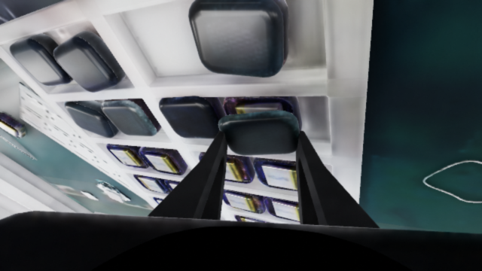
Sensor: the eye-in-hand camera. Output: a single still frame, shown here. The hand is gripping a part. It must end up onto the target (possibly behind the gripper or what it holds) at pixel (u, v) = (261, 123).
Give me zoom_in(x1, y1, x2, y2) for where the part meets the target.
zoom_in(180, 70, 330, 220)
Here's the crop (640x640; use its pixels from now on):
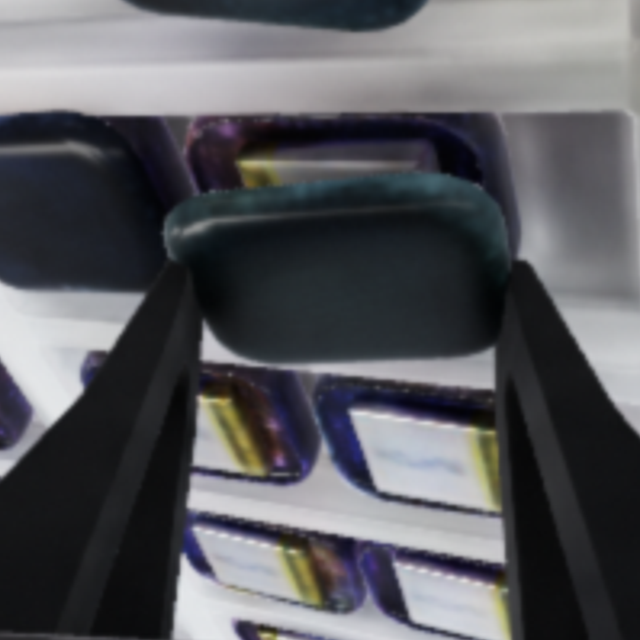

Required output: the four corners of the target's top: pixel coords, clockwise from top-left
(229, 159), (425, 157), (458, 298), (281, 289)

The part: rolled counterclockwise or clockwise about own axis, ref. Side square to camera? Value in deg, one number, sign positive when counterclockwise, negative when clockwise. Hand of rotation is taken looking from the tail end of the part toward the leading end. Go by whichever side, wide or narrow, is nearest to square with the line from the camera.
16

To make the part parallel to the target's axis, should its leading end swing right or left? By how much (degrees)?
13 deg right

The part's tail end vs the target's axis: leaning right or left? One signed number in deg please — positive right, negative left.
13

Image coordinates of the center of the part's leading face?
(342, 275)

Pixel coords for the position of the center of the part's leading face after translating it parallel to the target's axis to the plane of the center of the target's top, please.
(359, 233)

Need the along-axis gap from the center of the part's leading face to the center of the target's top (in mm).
8.6

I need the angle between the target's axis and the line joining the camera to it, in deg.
47

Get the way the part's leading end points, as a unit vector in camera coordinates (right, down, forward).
[0.13, -0.79, 0.60]

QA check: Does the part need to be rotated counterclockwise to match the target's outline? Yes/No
Yes

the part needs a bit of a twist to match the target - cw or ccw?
ccw

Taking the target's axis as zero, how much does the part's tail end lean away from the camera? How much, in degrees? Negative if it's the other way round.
1

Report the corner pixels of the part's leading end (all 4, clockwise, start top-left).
(142, 196), (496, 163), (522, 345), (227, 358)

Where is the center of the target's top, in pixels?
(346, 230)
